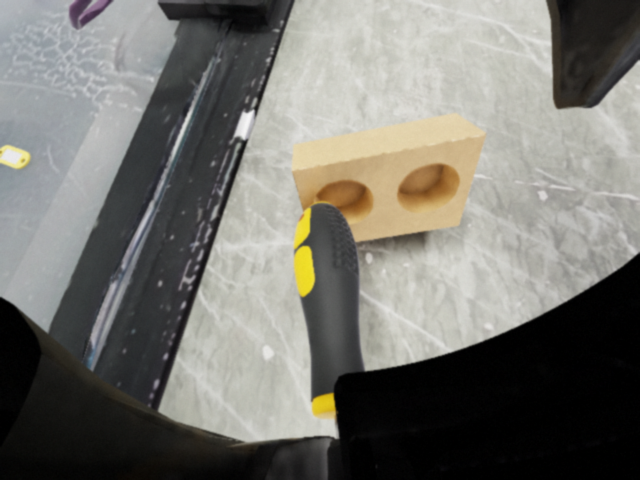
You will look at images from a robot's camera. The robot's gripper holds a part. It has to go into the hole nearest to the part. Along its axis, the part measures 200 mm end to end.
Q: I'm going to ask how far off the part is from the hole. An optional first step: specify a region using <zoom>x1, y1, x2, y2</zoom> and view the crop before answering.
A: <zoom>150, 70, 450, 370</zoom>
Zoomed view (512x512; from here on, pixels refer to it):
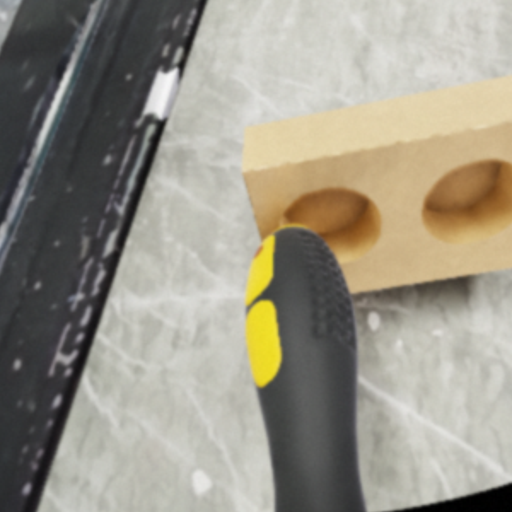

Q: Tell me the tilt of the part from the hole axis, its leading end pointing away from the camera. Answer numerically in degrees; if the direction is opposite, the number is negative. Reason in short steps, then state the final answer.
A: Leading end at (291,241)
50 mm back along its center line: (304,357)
If it were straight, that would be at (302,354)
The difference has a component of 3.6 px farther from the camera
At about 2.28 px/mm, that's 3.6 / 2.28 = 1.6 mm
Its back end leans asin(1.6 / 50) = 2° that way, so its leading end points closer to the camera
Answer: -2

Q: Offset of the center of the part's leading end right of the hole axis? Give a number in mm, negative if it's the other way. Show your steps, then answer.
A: Leading end at (291,241), hole at (330,229)
Gap along the axis ≈ 3.0 mm
Pushed straight in, it lands at (291,236)
Its miss has a component of 40.2 px left
Scale that way ≈ 2.79 px/mm
Offset = 40.2 / 2.79 = 14.4 mm
Answer: -14.4

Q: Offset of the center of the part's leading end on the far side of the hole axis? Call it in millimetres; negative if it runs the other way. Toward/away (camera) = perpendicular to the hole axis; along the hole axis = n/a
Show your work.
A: Leading end at (291,241), hole at (330,229)
Gap along the axis ≈ 3.0 mm
Pushed straight in, it lands at (291,236)
Its miss has a component of 1.1 px farther from the camera
Scale that way ≈ 2.26 px/mm
Offset = 1.1 / 2.26 = 0.5 mm
Answer: 0.5

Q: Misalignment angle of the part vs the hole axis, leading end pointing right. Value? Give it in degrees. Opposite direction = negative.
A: 0

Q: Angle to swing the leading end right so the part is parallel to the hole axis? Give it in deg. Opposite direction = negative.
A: 0

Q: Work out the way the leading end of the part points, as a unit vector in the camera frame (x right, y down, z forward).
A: [-0.06, -0.71, 0.70]

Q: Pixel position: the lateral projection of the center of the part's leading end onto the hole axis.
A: (332,234)

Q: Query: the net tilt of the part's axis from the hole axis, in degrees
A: 2
